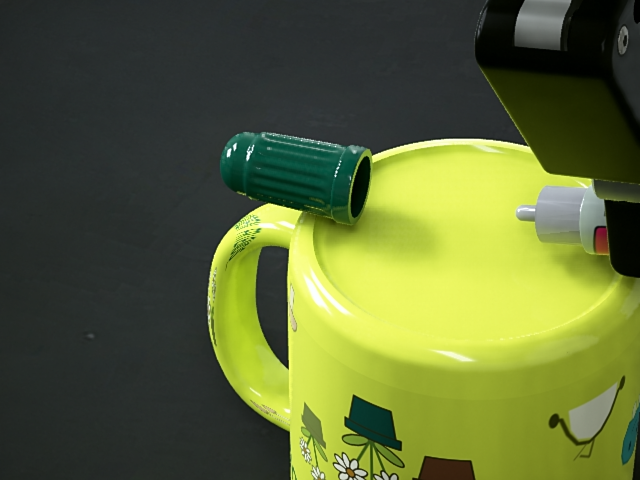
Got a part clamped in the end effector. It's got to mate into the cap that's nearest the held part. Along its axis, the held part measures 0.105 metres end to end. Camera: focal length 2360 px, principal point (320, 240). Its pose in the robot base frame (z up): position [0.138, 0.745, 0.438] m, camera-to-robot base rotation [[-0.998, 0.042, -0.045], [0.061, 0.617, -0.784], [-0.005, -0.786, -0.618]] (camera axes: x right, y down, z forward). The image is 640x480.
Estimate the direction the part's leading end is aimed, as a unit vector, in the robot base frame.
[0.86, -0.45, -0.23]
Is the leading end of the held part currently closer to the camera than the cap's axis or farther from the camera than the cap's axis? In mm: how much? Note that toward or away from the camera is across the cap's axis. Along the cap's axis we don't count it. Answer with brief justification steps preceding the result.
Leading end at (515, 212), cap at (360, 186)
Gap along the axis ≈ 36.6 mm
Pushed straight in, it lands at (366, 181)
Its miss has a component of 4.6 px farther from the camera
Scale that way ≈ 1.06 px/mm
Offset = 4.6 / 1.06 = 4.3 mm
Final answer: farther, 4.3 mm
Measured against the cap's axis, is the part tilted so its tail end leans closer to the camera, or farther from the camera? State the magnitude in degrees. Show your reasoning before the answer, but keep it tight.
If it were straight, the part would be seen about 79° from end-on
It's seen about 68° from end-on
Its tail end leans 79 - 68 = 11° closer to the camera, so its leading end points farther from the camera
Final answer: closer, 11°
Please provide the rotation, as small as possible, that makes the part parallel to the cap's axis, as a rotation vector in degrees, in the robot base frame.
[-5, -12, 4]
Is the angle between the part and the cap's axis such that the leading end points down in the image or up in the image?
down
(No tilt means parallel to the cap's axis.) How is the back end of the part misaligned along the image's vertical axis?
Tilted up
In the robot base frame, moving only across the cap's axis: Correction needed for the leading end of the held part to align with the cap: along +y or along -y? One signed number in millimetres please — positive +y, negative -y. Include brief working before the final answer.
Move down in the image ≈ 1.4 mm, along [0.24, 0.57, -0.78]
Move farther from the camera ≈ -4.4 mm, along [-0.30, -0.72, -0.62]
y: 1.4 × 0.57 + -4.4 × -0.72 = 4.0 mm
Final answer: 4.0
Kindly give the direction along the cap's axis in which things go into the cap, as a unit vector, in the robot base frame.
[0.92, -0.39, 0.00]
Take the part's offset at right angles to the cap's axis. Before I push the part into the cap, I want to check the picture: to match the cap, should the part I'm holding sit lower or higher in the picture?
lower
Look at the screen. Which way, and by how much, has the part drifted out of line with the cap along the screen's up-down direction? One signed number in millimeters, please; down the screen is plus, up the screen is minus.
-1.4 mm
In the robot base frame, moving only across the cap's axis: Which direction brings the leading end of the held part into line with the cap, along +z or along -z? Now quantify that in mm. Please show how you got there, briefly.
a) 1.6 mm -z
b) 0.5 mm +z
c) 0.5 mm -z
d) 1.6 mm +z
Move down in the image ≈ 1.4 mm, along [0.24, 0.57, -0.78]
Move farther from the camera ≈ -4.4 mm, along [-0.30, -0.72, -0.62]
z: 1.4 × -0.78 + -4.4 × -0.62 = 1.6 mm
Final answer: d
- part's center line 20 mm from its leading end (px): (596, 217)
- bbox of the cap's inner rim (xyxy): [350, 156, 370, 217]
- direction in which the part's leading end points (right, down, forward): [-0.89, -0.06, 0.45]
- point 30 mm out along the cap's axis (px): (483, 212)
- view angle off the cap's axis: 76°
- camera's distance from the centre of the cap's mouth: 55.4 cm
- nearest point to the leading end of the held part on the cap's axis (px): (511, 218)
